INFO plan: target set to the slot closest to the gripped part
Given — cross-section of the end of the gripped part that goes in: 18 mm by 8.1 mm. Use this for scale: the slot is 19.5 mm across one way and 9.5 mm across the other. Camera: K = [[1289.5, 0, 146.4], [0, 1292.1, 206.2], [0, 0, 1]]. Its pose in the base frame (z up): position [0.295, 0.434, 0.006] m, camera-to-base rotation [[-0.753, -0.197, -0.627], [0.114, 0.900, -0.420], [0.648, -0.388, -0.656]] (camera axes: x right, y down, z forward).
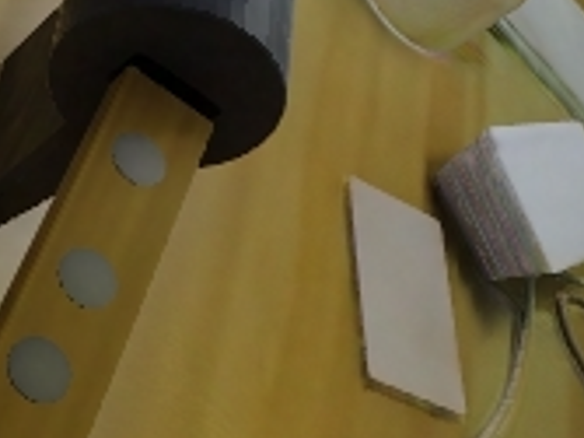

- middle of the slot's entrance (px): (165, 93)
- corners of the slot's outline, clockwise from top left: (103, 77), (140, 50), (226, 110), (189, 134)
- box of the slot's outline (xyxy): [103, 50, 226, 134]
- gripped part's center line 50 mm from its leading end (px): (59, 332)
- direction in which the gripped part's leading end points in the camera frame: [0.30, -0.71, 0.64]
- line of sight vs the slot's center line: 48 degrees
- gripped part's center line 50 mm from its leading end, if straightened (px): (120, 361)
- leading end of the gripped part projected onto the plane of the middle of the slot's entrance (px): (163, 94)
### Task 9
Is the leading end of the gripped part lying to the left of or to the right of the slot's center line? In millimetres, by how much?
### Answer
left, 0.3 mm
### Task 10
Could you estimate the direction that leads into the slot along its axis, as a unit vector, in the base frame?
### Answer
[-0.31, -0.95, 0.00]
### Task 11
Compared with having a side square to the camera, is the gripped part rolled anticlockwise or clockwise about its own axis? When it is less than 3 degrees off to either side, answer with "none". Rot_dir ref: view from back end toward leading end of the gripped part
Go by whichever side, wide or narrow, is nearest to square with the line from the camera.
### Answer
clockwise
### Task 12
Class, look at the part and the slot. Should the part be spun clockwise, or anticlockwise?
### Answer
clockwise
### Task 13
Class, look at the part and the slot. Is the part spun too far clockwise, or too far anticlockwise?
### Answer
anticlockwise
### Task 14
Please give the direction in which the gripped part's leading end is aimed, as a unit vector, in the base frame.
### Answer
[-0.49, -0.87, 0.05]
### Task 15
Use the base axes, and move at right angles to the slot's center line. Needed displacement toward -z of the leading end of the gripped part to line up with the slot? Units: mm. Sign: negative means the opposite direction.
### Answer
-0.3
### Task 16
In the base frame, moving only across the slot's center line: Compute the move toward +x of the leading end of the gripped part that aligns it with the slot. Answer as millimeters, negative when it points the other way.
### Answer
-0.1
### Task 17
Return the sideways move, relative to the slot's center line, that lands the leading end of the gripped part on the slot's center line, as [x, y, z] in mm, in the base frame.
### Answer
[-0.1, 0.0, 0.3]
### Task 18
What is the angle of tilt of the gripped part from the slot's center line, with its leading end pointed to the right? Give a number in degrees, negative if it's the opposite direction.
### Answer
+11
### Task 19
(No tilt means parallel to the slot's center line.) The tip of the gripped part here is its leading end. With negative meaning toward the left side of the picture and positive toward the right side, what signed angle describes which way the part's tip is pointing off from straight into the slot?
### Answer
+11°
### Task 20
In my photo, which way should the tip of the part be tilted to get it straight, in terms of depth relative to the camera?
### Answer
Toward the camera
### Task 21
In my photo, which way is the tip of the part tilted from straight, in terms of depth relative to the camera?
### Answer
Away from the camera
